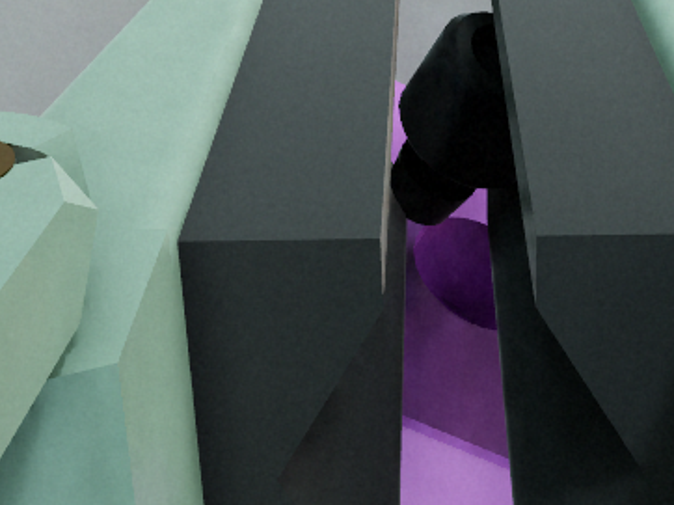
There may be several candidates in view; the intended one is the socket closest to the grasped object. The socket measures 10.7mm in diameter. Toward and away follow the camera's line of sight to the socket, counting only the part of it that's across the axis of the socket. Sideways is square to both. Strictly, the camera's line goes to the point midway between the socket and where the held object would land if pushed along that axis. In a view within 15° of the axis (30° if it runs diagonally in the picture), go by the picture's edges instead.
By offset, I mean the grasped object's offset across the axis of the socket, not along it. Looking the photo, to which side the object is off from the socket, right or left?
Left
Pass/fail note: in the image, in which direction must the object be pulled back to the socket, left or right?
Right
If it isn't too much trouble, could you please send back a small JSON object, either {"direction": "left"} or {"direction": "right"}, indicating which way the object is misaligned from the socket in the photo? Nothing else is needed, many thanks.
{"direction": "left"}
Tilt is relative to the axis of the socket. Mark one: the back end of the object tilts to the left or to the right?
right
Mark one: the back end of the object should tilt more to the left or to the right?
left
